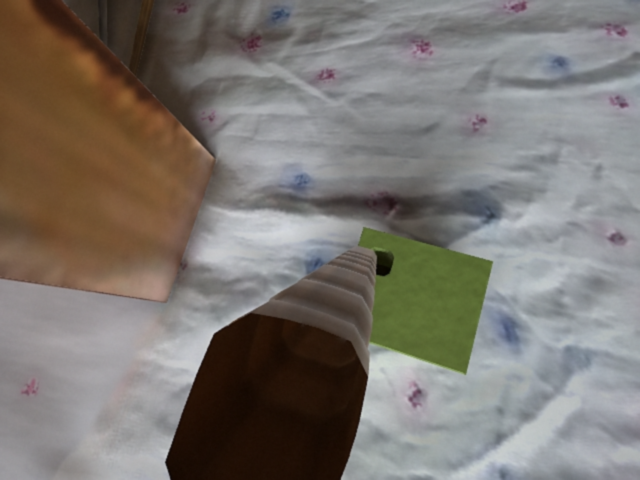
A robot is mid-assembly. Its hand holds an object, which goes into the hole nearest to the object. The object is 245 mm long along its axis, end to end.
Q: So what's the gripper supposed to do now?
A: Tilt the object's upper end 15° toward the top of the picture, pivoting on its lower end. Shift the object 4.3 mm to the right and 2.4 mm toward the top of the picture. Then push it straight in.
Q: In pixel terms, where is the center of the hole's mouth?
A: (379, 261)
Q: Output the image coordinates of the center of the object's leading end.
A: (361, 260)
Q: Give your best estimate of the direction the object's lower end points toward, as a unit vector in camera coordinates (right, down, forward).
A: [0.15, -0.02, 0.99]
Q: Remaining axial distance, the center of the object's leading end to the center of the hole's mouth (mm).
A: Hard to tell when looking along the axis: probably 9 to 21 mm. A look from the side would settle it.
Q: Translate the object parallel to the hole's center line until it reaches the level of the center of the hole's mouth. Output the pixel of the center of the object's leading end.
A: (364, 270)
